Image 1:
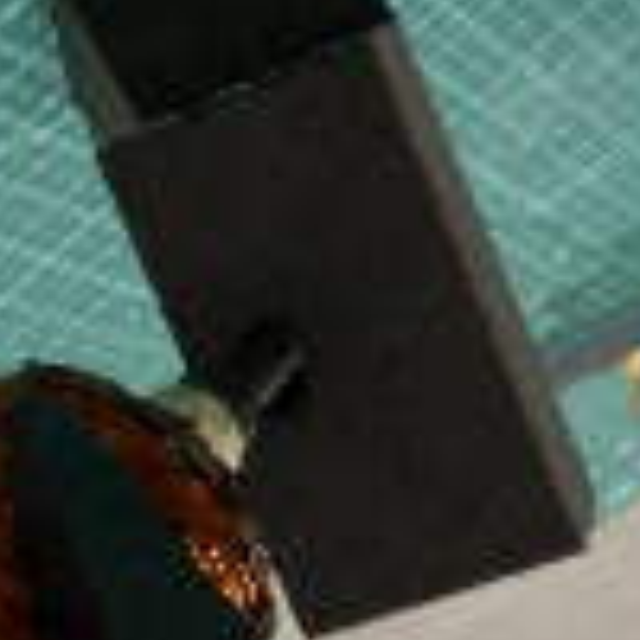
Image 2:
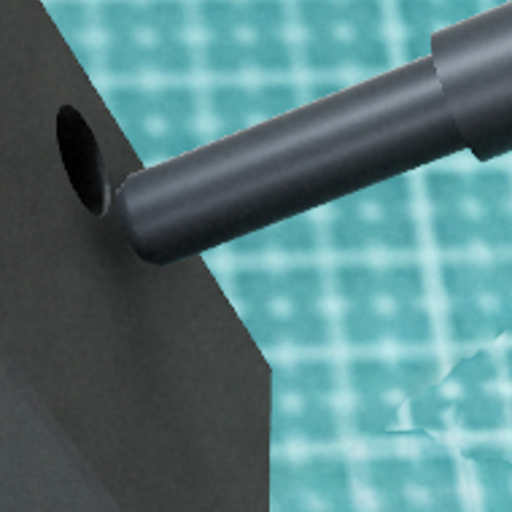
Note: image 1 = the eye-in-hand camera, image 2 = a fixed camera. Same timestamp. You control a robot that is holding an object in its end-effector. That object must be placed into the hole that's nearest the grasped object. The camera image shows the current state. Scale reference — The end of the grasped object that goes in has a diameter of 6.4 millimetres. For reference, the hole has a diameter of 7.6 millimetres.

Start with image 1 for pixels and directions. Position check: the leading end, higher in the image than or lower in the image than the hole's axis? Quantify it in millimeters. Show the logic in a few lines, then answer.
Leading end at (275, 342), hole at (272, 384)
Gap along the axis ≈ 1.7 mm
Pushed straight in, it lands at (278, 338)
Its miss has a component of 45.9 px up in the image
Scale that way ≈ 9.05 px/mm
Offset = 45.9 / 9.05 = 5.1 mm
Answer: higher, 5.1 mm
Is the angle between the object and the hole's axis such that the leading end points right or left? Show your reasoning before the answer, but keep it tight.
Leading end at (275, 342)
50 mm back along its center line: (116, 513)
If it were straight, that would be at (145, 489)
The difference has a component of 28.9 px left
At about 11.77 px/mm, that's 28.9 / 11.77 = 2.5 mm
Its back end leans asin(2.5 / 50) = 3° that way, so its leading end points right
Answer: right
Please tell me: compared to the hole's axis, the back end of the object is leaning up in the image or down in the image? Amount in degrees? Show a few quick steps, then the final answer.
Leading end at (275, 342)
50 mm back along its center line: (116, 513)
If it were straight, that would be at (145, 489)
The difference has a component of 26.5 px down in the image
At about 11.67 px/mm, that's 26.5 / 11.67 = 2.3 mm
Its back end leans asin(2.3 / 50) = 3° that way, so its leading end points up in the image
Answer: down, 3 degrees
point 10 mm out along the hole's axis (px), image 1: (251, 409)
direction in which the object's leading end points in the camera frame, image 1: [0.29, -0.23, 0.93]
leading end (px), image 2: (134, 225)
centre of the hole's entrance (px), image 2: (83, 160)
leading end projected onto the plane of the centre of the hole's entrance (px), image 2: (111, 233)
